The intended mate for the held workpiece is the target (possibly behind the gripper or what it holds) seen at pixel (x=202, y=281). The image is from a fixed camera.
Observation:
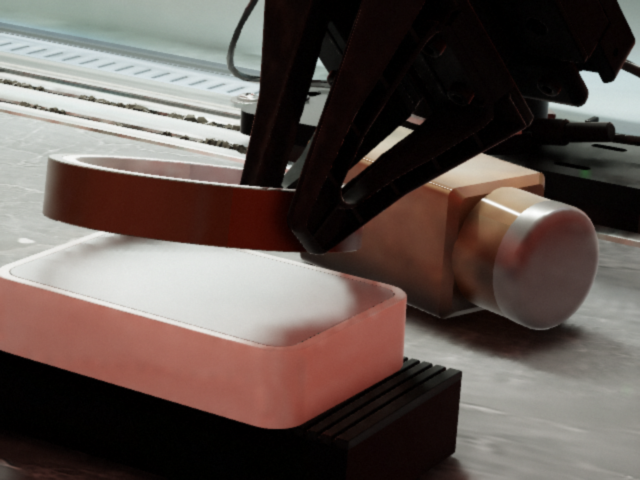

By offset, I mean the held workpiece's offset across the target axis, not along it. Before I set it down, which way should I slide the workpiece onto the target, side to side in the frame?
Right
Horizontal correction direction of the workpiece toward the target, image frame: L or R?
R
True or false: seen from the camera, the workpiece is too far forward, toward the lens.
False
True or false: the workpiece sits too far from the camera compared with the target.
True
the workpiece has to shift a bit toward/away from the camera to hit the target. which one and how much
toward, 8 mm
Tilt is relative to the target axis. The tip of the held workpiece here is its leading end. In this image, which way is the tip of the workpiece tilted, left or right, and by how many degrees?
Left, 3 degrees
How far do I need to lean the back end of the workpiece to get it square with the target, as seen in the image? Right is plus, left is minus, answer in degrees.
-3°
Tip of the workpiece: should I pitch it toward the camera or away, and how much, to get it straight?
Away, 12°
